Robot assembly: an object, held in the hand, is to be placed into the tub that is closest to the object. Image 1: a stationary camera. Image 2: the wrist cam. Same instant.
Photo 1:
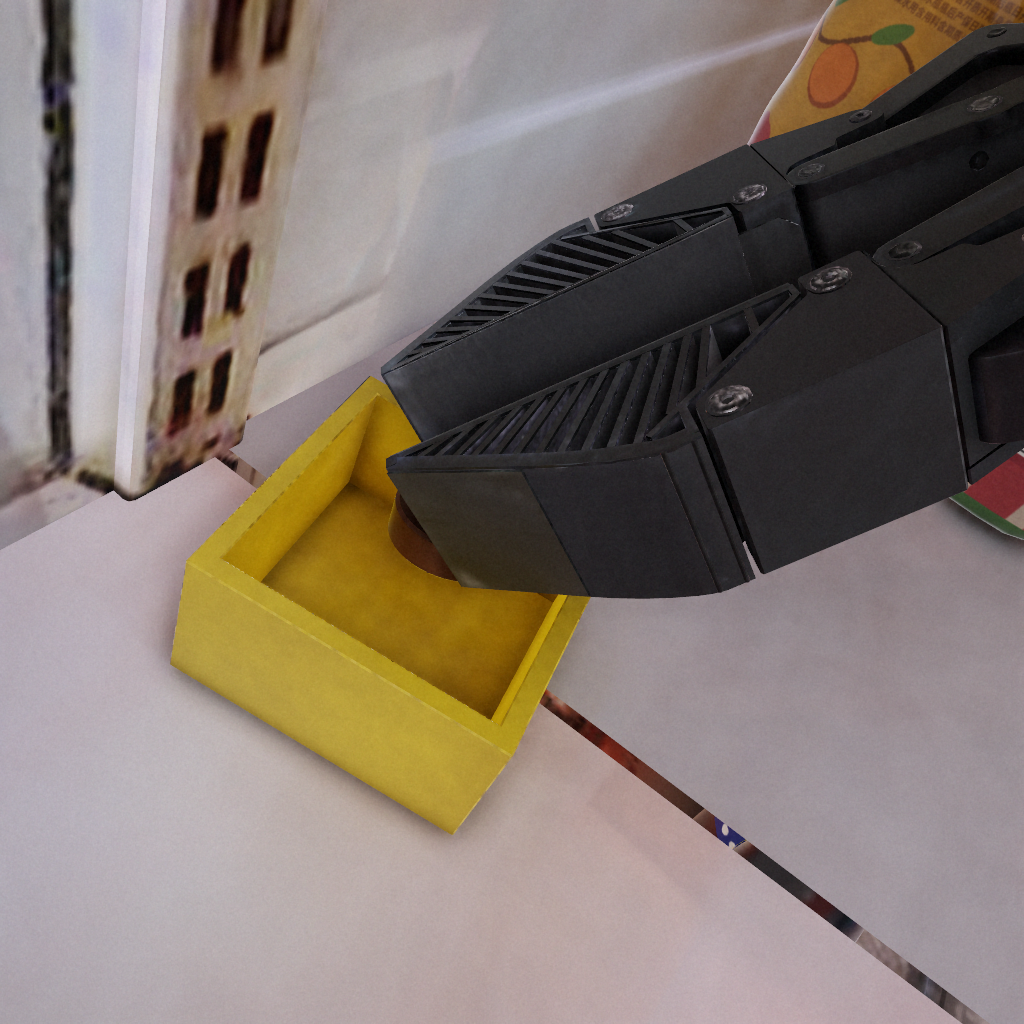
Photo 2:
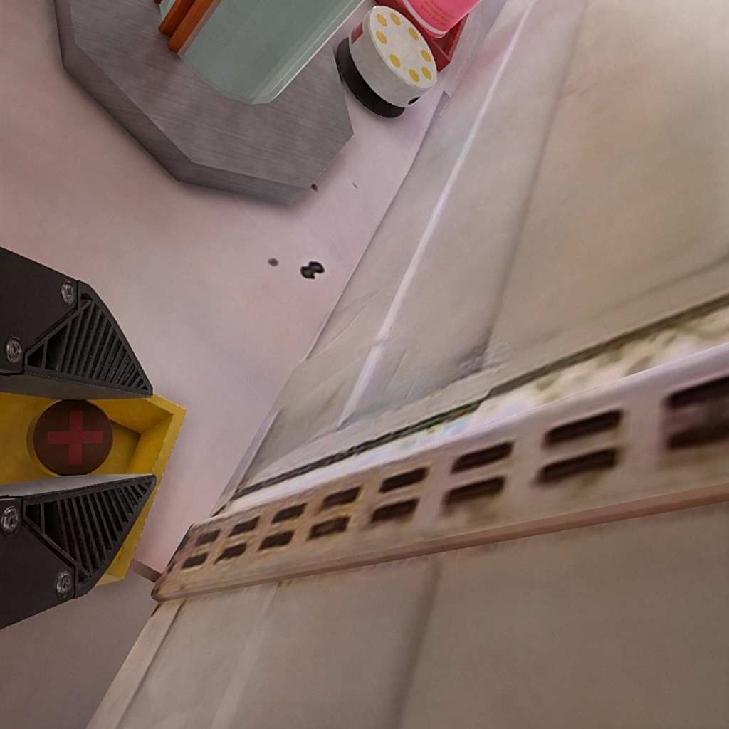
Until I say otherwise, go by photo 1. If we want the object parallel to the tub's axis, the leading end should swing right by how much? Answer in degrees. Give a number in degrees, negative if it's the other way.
-6

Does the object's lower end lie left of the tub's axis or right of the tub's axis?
Right

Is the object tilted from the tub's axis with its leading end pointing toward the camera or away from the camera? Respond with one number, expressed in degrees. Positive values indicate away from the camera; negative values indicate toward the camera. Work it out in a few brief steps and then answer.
Leading end at (452, 540)
10 mm back along its center line: (466, 495)
If it were straight, that would be at (469, 504)
The difference has a component of 8.4 px away from the camera
At about 4.24 px/mm, that's 8.4 / 4.24 = 2.0 mm
Its back end leans asin(2.0 / 10) = 12° that way, so its leading end points toward the camera
=> -12

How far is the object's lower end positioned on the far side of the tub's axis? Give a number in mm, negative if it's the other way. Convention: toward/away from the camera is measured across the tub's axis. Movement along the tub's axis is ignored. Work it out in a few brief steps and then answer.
Photo 1: leading end at (452, 540), tub at (432, 540)
Photo 2: leading end at (66, 438), tub at (70, 450)
Let g be the gap along the axis, d the offset away from photo 1's camera, and s the offset to the right in photo 1
s ≈ 3.2 mm
In photo 1 it looks 1.4 mm out along the axis: 0.66 g + 0.75 d - 0.01 s = 1.4
In photo 2 it looks 1.3 mm out along the axis: 0.38 g - 0.74 d - 0.55 s = 1.3
Solving: g = 4.3 mm, d = -1.9 mm
=> -1.9
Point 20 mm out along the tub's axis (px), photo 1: (465, 466)
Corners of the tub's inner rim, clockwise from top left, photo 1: (377, 393), (603, 526), (500, 725), (220, 557)
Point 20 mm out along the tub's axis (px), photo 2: (94, 434)
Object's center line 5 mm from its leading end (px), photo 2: (73, 437)
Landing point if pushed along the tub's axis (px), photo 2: (62, 441)
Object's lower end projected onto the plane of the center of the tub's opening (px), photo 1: (444, 555)
